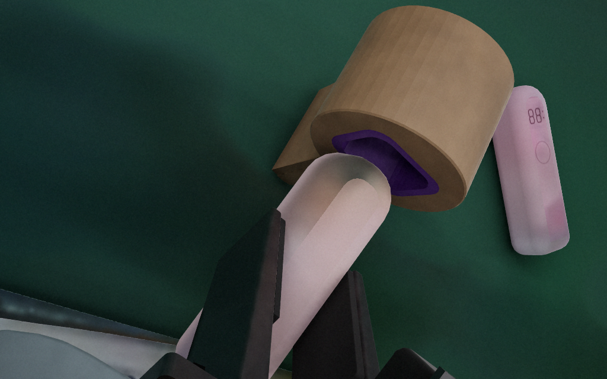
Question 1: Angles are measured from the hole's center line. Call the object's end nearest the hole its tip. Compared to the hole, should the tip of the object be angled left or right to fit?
Left.

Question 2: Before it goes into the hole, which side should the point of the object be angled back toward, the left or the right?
It should be angled back toward the left.

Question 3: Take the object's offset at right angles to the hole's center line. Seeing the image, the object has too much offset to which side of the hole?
The left

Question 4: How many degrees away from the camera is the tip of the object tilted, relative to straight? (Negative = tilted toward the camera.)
-14°
